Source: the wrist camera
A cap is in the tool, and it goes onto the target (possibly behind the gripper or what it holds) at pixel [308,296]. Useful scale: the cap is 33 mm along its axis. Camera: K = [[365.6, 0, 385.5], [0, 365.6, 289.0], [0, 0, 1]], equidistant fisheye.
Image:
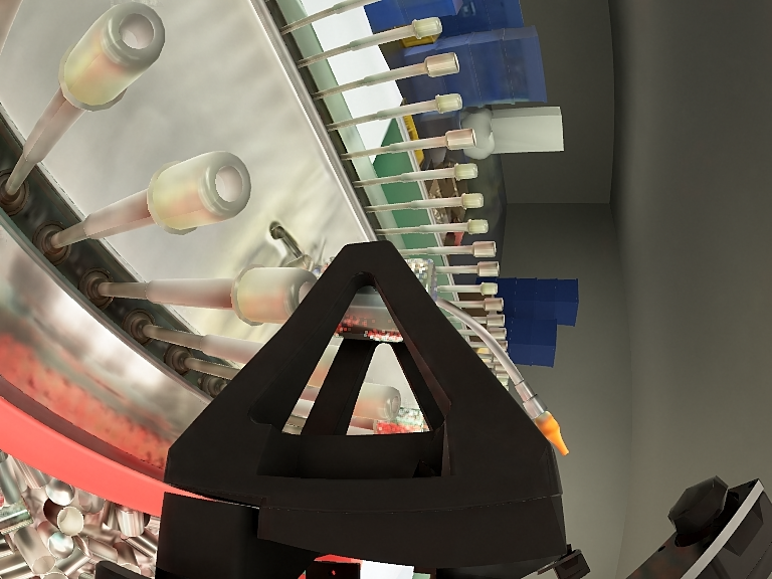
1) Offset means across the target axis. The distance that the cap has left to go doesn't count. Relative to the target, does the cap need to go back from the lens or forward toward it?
Back from the lens, 5.5 mm.
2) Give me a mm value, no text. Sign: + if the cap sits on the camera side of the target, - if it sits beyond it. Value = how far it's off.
5.5
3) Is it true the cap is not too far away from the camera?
Yes
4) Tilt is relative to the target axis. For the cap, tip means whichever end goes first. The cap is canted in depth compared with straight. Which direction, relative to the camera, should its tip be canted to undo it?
Away from the camera
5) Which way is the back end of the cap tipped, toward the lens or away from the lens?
Away from the lens
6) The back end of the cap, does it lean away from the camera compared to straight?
Yes
